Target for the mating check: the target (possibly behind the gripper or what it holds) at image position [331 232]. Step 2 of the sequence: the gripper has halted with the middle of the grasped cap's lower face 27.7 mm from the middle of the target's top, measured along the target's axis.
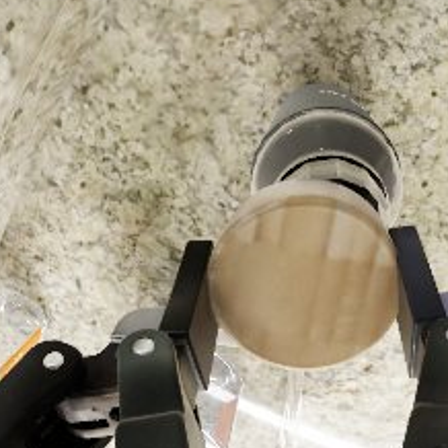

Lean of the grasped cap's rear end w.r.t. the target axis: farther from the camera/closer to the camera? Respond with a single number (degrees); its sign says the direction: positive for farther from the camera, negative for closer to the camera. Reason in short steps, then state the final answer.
Leading end at [306, 259]
20 mm back along its center line: [304, 287]
If it were straight, that would be at [305, 291]
The difference has a component of 3.9 px closer to the camera
At about 3.4 px/mm, that's 3.9 / 3.4 = 1.1 mm
Its rear end leans asin(1.1 / 20) = 3° that way, so its leading end points farther from the camera
Final answer: -3
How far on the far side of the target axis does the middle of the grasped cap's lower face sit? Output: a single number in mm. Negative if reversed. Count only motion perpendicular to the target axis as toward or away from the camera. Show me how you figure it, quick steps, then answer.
Leading end at [306, 259], target at [331, 232]
Gap along the axis ≈ 27.7 mm
Pushed straight on, it lands at [307, 226]
Its miss has a component of 6.6 px closer to the camera
Scale that way ≈ 2.67 px/mm
Offset = 6.6 / 2.67 = 2.5 mm
Final answer: -2.5
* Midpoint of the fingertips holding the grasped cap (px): [305, 258]
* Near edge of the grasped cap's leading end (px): [302, 177]
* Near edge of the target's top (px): [329, 172]
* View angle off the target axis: 22°
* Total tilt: 3°
